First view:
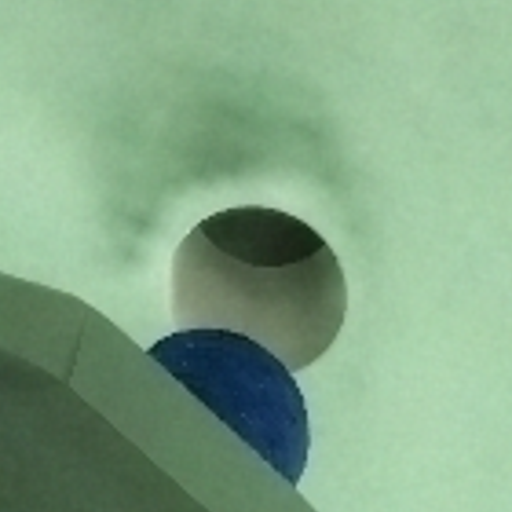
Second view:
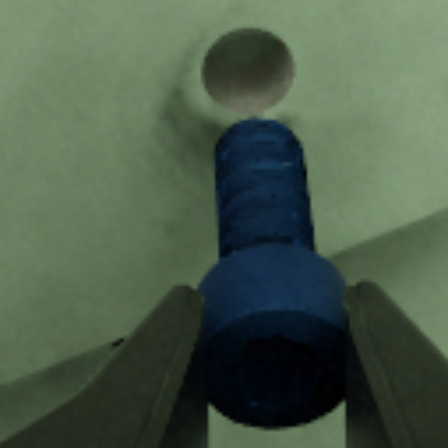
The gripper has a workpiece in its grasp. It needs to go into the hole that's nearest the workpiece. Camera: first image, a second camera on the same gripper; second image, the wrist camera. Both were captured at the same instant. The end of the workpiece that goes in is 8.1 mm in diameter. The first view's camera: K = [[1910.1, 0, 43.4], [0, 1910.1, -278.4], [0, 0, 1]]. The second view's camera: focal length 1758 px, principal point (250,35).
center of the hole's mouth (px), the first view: (254,293)
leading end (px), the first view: (213,423)
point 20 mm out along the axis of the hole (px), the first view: (231,506)
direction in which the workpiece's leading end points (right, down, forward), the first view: [0.27, 0.03, 0.96]
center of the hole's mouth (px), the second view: (248,72)
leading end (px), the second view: (259,154)
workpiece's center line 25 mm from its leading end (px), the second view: (275,344)
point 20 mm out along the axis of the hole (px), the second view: (263,157)
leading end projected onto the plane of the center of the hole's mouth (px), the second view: (247,87)
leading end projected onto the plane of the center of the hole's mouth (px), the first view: (235,268)
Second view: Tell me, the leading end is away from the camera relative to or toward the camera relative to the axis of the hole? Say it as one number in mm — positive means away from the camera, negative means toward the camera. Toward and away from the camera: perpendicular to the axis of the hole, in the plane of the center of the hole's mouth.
1.6
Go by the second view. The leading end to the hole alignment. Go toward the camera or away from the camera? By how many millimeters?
toward, 1.6 mm
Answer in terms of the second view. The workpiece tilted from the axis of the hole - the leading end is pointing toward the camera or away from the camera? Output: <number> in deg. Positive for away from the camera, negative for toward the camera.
-11.4
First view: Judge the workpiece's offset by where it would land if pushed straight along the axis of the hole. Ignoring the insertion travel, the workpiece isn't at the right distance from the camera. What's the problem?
It's too close to the camera.
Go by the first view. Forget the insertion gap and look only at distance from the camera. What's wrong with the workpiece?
Too close to the camera.
